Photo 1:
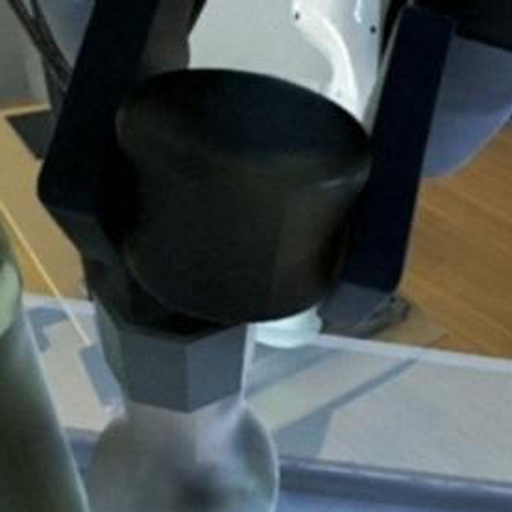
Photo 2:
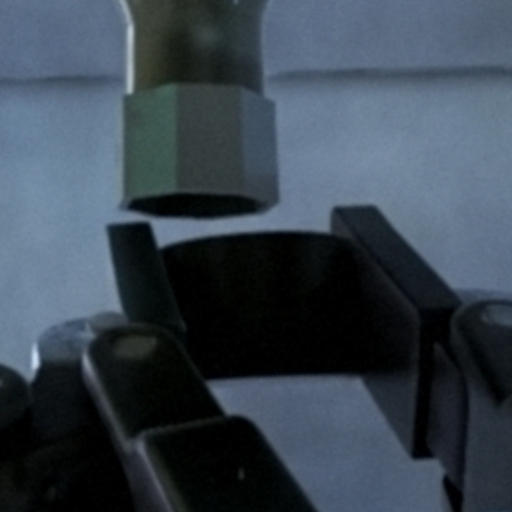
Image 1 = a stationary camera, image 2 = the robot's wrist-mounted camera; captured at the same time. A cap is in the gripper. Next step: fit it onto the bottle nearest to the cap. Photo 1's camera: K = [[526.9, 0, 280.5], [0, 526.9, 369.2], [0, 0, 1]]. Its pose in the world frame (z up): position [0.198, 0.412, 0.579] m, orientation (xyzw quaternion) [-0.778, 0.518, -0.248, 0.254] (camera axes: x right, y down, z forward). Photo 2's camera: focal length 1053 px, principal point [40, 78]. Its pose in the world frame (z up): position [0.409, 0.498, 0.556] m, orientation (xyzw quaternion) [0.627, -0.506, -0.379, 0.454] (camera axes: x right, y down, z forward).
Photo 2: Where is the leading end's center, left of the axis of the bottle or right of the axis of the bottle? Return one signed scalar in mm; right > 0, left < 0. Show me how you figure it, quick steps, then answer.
Leading end at [249, 247], bottle at [195, 207]
Gap along the axis ≈ 6.5 mm
Pushed straight on, it lands at [248, 206]
Its miss has a component of 52.3 px right
Scale that way ≈ 6.52 px/mm
Offset = 52.3 / 6.52 = 8.0 mm
Answer: 8.0
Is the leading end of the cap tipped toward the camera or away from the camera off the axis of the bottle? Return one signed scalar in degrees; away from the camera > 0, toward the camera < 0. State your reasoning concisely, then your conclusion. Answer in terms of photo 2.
If it were straight, the cap would be seen about 82° from end-on
It's seen about 81° from end-on
Its tail end leans 82 - 81 = 1° toward the camera, so its leading end points away from the camera
Answer: 1
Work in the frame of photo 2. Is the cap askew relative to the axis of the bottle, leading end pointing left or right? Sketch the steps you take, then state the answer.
Leading end at [249, 247]
20 mm back along its center line: [263, 383]
If it were straight, that would be at [255, 383]
The difference has a component of 8.0 px right
At about 6.93 px/mm, that's 8.0 / 6.93 = 1.2 mm
Its tail end leans asin(1.2 / 20) = 3° that way, so its leading end points left
Answer: left
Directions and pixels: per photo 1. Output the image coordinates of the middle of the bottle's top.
[179, 283]
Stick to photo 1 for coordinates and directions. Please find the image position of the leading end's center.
[234, 253]
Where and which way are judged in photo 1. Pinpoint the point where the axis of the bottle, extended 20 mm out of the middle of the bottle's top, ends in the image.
[175, 159]
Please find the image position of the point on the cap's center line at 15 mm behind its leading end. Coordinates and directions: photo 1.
[247, 155]
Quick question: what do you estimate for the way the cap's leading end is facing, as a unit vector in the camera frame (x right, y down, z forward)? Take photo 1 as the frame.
[-0.18, 0.65, 0.74]
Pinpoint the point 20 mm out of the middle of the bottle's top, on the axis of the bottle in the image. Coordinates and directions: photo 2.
[199, 338]
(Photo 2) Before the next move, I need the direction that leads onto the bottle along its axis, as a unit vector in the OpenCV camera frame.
[0.02, -0.95, 0.30]
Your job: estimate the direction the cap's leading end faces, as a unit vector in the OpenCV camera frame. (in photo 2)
[-0.04, -0.95, 0.32]
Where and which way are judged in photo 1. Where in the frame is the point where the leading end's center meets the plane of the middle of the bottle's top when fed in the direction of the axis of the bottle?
[231, 287]
